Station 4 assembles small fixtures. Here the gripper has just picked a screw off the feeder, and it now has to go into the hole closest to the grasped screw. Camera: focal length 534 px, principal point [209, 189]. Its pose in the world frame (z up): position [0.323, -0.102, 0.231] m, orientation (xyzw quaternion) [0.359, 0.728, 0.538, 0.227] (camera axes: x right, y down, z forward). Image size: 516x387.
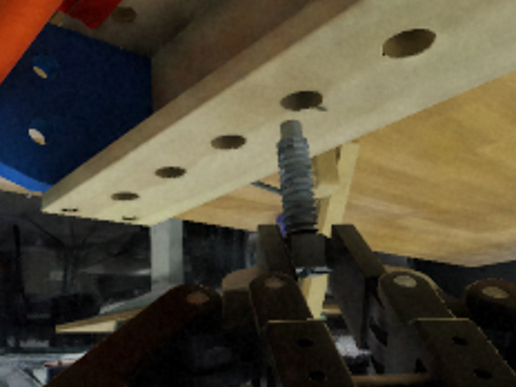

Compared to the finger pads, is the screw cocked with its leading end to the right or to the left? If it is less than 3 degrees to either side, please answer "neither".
neither

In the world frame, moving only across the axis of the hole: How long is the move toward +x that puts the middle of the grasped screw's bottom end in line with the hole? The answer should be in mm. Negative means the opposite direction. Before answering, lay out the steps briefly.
Move to the right ≈ 4.6 mm, along [-0.78, 0.62, 0.00]
Move away from the viewer ≈ -2.1 mm, along [0.62, 0.78, 0.00]
x: 4.6 × -0.78 + -2.1 × 0.62 = -4.9 mm
=> -4.9

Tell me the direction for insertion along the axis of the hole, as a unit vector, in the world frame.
[0.00, 0.00, -1.00]

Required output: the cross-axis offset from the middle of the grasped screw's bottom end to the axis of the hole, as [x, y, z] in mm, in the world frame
[-4.9, 1.2, 0.0]

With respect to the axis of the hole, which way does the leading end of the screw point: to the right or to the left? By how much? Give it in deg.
right, 1 degree
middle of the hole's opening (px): [301, 101]
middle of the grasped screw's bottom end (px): [290, 123]
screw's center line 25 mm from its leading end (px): [297, 193]
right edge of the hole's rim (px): [323, 98]
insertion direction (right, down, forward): [-0.06, -0.95, 0.32]
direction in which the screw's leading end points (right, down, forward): [-0.04, -0.94, 0.33]
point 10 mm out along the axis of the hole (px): [304, 128]
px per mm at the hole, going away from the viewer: 1.3
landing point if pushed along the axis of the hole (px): [288, 106]
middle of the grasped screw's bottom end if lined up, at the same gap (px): [303, 119]
